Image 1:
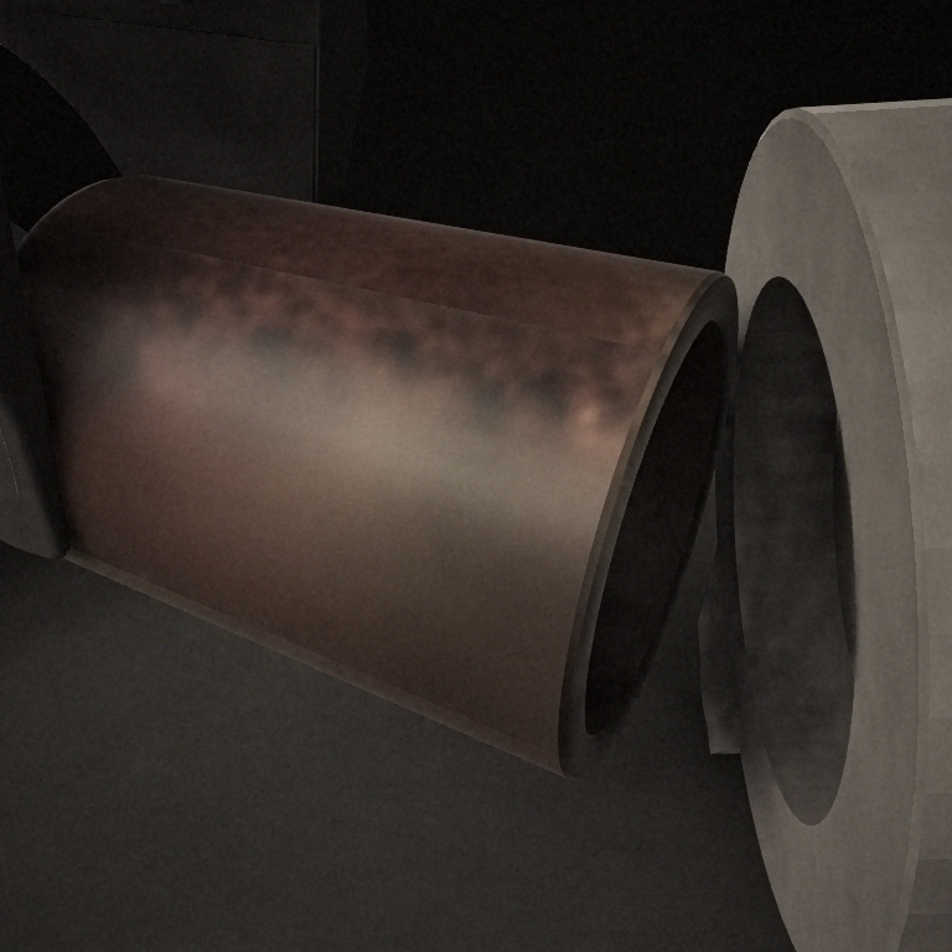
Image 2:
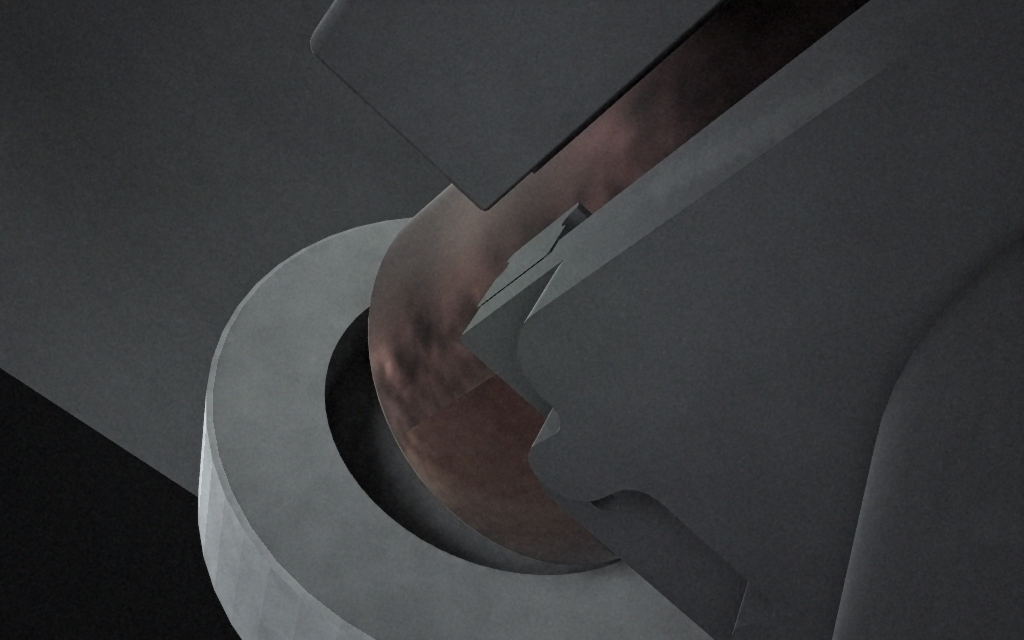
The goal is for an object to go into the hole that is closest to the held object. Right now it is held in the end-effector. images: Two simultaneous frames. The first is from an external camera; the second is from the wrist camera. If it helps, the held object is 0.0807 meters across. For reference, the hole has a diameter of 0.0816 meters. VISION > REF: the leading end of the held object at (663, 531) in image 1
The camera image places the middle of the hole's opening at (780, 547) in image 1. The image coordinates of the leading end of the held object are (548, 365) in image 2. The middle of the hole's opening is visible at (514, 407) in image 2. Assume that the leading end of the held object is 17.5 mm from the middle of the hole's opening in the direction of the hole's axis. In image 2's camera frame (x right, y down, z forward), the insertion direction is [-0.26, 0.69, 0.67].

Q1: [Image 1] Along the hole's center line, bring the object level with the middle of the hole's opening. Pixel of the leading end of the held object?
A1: (777, 526)
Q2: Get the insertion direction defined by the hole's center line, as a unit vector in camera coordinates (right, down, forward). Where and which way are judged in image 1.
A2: [1.00, -0.05, -0.05]
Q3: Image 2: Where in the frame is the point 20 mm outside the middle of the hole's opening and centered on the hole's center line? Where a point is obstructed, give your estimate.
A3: (540, 344)
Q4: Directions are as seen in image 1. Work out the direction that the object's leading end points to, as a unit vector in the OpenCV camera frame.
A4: [0.91, 0.27, -0.32]
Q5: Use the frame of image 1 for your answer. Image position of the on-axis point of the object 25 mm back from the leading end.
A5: (516, 487)
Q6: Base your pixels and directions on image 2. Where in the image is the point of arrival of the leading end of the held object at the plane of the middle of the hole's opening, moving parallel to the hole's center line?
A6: (525, 419)
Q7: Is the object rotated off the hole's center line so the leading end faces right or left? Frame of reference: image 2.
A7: left
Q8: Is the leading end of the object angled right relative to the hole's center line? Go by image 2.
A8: no
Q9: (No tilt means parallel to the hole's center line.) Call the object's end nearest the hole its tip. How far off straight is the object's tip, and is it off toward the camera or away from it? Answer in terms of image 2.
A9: 11°, away from the camera
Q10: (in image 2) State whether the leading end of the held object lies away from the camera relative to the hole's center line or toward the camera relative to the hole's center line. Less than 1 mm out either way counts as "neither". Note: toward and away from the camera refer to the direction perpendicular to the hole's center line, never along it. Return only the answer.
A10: toward
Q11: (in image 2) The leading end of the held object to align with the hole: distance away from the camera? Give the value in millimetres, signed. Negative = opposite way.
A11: 2
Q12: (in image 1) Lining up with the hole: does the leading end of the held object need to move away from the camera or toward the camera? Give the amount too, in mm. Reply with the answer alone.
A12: toward, 2 mm
